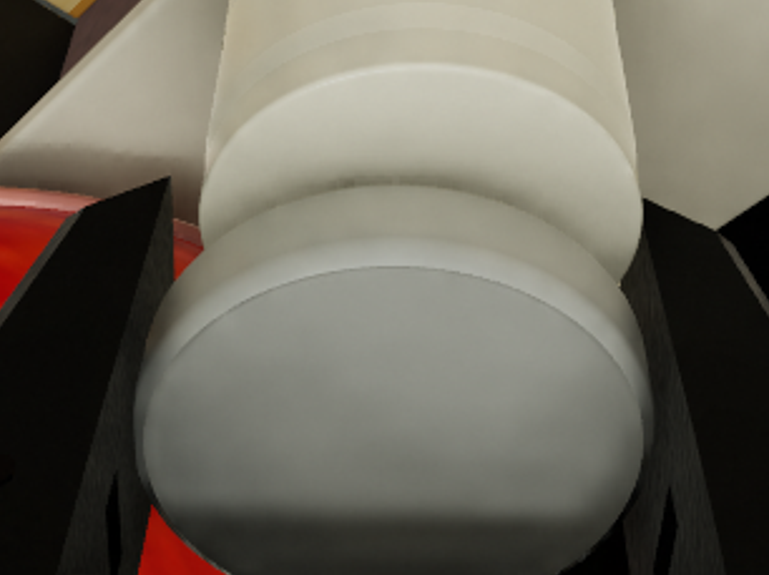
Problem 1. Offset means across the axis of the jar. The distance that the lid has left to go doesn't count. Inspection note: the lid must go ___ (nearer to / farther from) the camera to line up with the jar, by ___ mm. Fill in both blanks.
Nearer to, 12.7 mm
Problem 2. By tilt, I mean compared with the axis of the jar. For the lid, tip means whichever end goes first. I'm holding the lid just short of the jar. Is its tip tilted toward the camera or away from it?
Away from the camera.
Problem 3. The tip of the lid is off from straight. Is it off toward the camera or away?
away
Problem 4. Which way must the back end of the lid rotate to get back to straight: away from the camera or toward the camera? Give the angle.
Away from the camera, 7.6°
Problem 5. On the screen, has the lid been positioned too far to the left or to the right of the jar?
It has been positioned too far to the left.
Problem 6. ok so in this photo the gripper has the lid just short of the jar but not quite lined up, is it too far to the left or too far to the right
too far to the left
